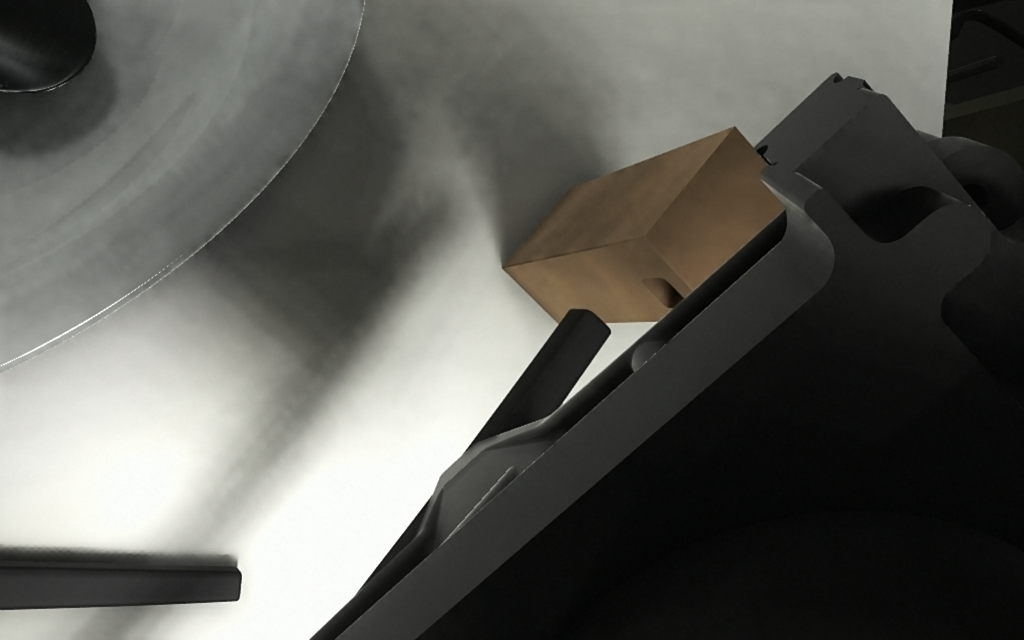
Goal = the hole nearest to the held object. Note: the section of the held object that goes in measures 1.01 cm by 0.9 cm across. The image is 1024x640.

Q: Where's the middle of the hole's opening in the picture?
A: (665, 293)

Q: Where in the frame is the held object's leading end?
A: (591, 319)

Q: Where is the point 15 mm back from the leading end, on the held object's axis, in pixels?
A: (555, 370)

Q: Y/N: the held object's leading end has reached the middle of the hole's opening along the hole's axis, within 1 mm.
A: no

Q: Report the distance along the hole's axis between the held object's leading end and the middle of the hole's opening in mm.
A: 15.6 mm

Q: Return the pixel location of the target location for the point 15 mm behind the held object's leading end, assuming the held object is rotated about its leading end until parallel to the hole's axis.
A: (552, 367)

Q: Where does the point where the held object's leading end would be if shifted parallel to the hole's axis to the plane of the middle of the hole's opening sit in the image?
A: (631, 270)

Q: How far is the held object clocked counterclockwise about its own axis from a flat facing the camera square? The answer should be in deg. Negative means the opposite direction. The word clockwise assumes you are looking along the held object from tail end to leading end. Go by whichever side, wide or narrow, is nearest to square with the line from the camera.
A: -26

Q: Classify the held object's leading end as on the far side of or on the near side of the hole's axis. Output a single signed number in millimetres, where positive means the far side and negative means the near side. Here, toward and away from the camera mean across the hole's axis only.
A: +1.5

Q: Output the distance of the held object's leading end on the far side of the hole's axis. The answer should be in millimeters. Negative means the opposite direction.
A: +1.5

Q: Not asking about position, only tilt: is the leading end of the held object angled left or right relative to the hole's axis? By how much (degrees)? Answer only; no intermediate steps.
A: left, 3 deg

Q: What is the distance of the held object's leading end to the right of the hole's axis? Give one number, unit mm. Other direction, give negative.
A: -9.5

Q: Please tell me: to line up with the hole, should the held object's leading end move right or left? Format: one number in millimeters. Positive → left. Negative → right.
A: -9.5
